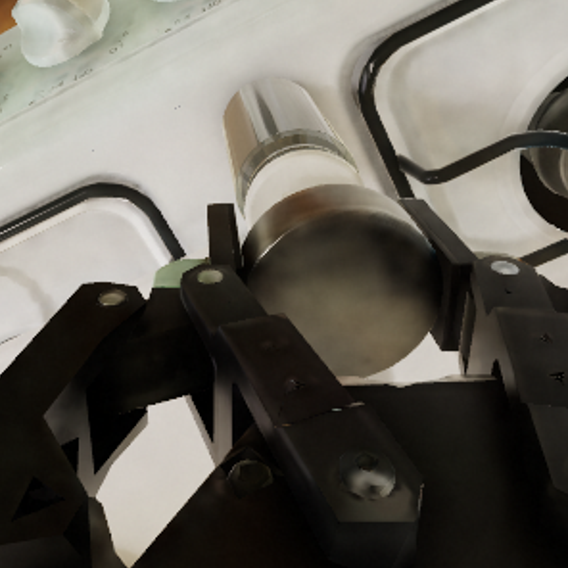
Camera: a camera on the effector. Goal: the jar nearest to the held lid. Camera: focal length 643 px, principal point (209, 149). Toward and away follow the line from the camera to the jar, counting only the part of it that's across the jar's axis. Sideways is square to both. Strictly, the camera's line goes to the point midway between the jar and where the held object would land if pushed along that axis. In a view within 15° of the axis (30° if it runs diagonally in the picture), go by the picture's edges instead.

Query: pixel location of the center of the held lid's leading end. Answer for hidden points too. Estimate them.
(329, 267)

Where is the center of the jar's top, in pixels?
(308, 214)

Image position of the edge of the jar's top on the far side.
(329, 264)

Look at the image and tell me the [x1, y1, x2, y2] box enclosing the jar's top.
[246, 155, 370, 268]

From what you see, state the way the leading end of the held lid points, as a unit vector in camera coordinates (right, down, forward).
[-0.05, -0.35, 0.94]

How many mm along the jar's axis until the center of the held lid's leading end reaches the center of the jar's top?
50.2 mm

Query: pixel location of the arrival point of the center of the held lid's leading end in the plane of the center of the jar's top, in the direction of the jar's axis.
(294, 182)

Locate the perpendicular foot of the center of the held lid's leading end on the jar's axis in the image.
(347, 306)

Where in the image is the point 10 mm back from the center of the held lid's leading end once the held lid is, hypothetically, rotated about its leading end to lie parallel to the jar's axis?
(339, 291)

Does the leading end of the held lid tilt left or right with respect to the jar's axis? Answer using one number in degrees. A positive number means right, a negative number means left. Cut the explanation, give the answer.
-0.3

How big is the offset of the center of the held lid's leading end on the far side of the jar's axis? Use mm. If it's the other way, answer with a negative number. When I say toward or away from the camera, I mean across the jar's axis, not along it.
-12.0

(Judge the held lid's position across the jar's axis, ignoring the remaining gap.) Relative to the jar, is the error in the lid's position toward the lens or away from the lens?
Toward the lens
